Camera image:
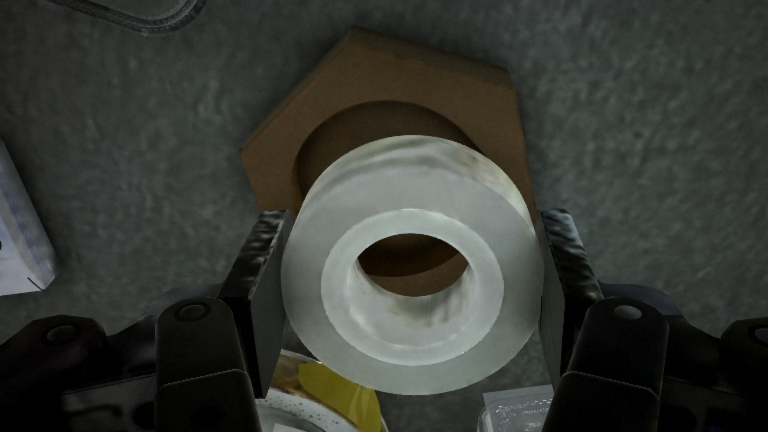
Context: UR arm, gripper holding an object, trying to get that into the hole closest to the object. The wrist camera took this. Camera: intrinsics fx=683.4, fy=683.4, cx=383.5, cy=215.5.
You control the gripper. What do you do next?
Tilt the object's back end 3° away from the viewer, pivoting on its leading end. Move the object 7.0 mm to the left and 4.3 mm away from the viewer. Then guide it straight in.
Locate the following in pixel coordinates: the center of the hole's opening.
(392, 194)
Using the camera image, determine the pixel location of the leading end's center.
(418, 246)
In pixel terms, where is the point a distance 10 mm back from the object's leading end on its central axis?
(417, 268)
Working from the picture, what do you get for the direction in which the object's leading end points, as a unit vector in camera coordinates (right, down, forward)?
[0.06, -0.42, 0.90]
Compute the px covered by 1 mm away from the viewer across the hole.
3.3
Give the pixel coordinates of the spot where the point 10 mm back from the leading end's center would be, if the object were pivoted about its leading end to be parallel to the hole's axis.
(418, 270)
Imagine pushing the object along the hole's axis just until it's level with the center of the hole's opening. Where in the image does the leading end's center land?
(418, 181)
